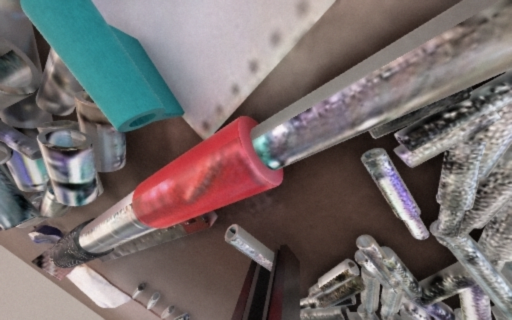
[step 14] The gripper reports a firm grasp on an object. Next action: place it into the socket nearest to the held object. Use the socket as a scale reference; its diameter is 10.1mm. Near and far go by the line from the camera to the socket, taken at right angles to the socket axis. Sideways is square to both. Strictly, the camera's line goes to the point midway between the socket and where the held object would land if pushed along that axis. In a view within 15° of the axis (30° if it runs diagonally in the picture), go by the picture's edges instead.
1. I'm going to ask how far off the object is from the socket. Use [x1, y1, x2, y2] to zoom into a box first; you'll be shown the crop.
[90, 40, 370, 320]
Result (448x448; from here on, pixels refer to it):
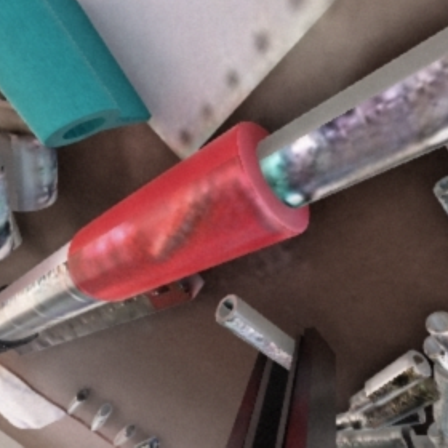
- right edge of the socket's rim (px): [106, 118]
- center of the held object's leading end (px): [226, 307]
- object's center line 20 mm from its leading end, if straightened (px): [259, 355]
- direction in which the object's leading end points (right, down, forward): [-0.59, -0.67, -0.46]
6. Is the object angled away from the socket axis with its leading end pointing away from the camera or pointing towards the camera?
towards
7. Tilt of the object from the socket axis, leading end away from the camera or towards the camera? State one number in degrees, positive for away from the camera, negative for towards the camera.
-10
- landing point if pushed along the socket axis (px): [95, 125]
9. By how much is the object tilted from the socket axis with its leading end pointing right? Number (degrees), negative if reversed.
-14
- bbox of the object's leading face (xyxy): [214, 293, 237, 323]
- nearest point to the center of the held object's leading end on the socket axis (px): [221, 315]
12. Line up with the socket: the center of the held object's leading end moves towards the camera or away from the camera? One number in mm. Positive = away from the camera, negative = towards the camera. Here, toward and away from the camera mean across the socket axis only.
-1.9
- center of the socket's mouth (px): [85, 128]
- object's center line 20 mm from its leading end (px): [265, 336]
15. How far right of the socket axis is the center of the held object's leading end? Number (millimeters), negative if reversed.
2.2
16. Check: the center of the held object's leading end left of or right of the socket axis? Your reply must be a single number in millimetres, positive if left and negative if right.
-2.2
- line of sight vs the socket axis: 76°
